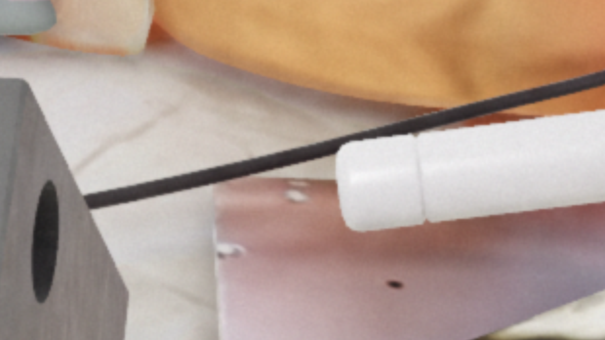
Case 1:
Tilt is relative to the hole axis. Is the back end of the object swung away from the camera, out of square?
No

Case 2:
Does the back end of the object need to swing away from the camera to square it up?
Yes

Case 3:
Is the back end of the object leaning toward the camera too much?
Yes

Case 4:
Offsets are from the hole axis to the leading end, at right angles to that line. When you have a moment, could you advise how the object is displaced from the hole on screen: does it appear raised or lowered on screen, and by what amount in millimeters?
Raised, 8 mm

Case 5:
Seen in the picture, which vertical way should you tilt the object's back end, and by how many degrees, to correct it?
Down, 10°

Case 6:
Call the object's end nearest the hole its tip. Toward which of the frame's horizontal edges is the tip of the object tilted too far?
Toward the bottom edge
